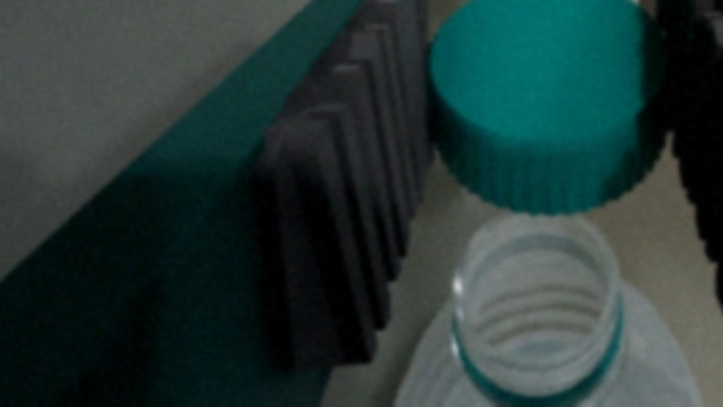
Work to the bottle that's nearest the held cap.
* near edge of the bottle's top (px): (539, 369)
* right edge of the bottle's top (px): (619, 268)

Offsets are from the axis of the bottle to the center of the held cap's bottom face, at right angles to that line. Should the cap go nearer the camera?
Yes

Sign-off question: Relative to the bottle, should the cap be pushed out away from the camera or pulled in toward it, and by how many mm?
In toward the camera, 5.1 mm
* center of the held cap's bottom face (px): (551, 112)
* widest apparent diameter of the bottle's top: 173 px
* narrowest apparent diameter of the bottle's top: 164 px
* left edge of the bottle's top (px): (450, 283)
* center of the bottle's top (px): (535, 275)
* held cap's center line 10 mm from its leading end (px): (549, 58)

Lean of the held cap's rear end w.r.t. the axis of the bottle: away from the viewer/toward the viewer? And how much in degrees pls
toward, 1°
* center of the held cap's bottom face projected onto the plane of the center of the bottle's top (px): (556, 245)
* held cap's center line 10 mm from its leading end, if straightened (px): (549, 57)
